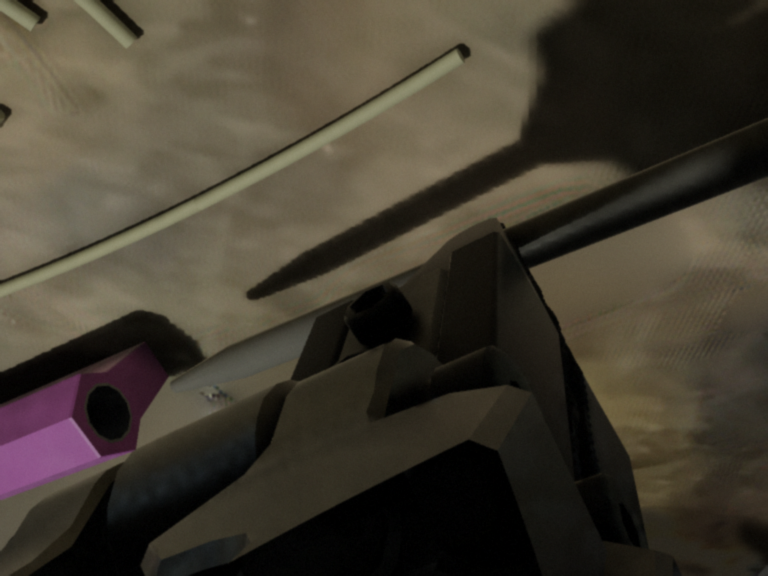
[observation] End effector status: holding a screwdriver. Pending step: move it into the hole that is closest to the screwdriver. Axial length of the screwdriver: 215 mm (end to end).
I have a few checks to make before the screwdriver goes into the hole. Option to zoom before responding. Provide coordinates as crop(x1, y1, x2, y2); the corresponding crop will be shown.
crop(20, 246, 350, 576)
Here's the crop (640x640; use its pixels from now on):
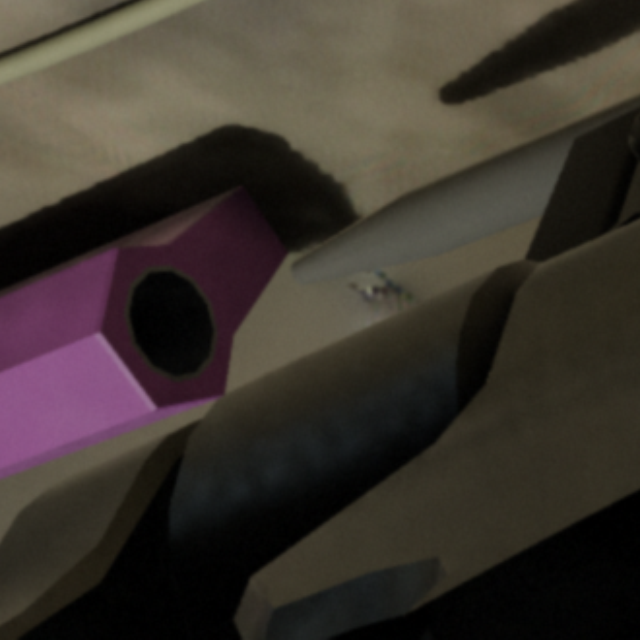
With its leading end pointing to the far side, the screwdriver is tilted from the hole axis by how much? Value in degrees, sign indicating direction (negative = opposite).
8
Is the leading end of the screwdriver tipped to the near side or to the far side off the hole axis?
Far side
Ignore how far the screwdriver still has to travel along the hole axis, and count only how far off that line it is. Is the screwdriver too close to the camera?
Yes.
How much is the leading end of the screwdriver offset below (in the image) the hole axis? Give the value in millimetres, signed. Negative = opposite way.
0.1
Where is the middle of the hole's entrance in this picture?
(172, 322)
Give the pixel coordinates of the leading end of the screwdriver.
(301, 271)
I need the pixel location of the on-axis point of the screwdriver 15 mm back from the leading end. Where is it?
(422, 223)
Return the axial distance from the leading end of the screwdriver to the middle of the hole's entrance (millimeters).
18.3 mm
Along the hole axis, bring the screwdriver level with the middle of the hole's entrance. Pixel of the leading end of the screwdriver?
(150, 332)
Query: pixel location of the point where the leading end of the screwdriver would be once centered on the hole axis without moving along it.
(321, 263)
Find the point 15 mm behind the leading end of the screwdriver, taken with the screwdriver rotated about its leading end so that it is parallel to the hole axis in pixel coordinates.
(437, 217)
